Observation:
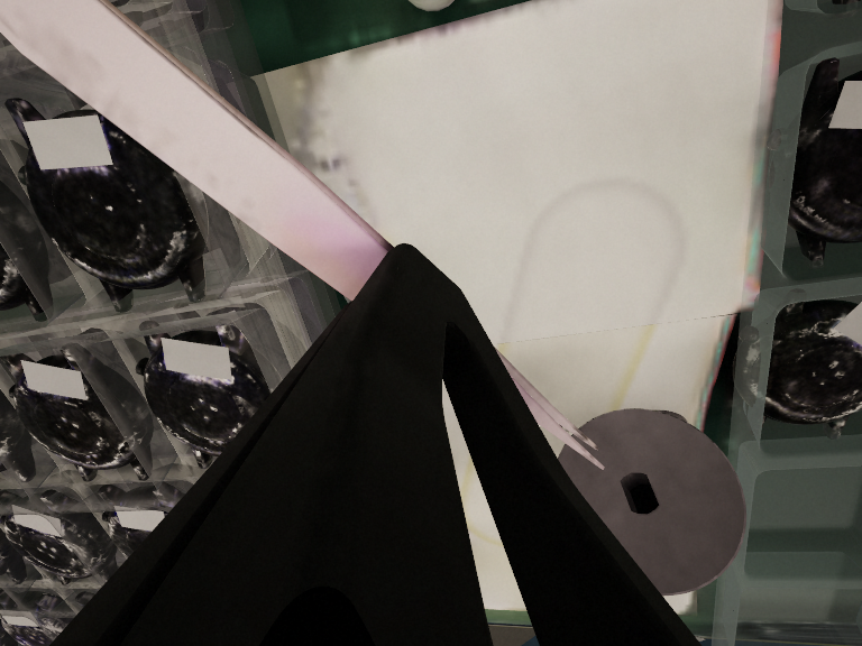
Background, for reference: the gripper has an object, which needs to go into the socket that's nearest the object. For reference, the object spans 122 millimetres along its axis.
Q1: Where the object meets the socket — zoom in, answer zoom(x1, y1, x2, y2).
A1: zoom(510, 390, 700, 580)
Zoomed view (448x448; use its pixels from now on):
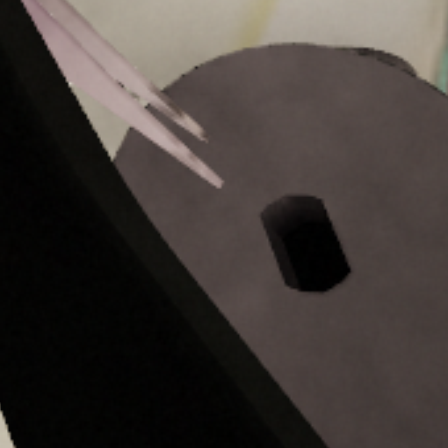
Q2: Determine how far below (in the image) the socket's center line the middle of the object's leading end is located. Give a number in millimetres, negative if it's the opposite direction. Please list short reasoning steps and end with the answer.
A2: Leading end at [211, 160], socket at [304, 242]
Gap along the axis ≈ 16.3 mm
Pushed straight in, it lands at [239, 190]
Its miss has a component of 58.4 px toward the top of the picture
Scale that way ≈ 9.74 px/mm
Offset = 58.4 / 9.74 = 6.0 mm
Answer: -6.0
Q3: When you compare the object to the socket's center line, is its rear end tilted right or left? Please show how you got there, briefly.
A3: Leading end at [211, 160]
30 mm back along its center line: [43, 24]
If it were straight, that would be at [139, 80]
The difference has a component of 92.0 px left
At about 12.08 px/mm, that's 92.0 / 12.08 = 7.6 mm
Its rear end leans asin(7.6 / 30) = 15° that way, so its leading end points right
Answer: Left
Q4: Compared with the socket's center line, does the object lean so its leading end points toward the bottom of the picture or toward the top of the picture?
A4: Down
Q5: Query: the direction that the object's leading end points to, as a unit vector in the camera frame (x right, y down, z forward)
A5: [0.68, 0.54, 0.50]
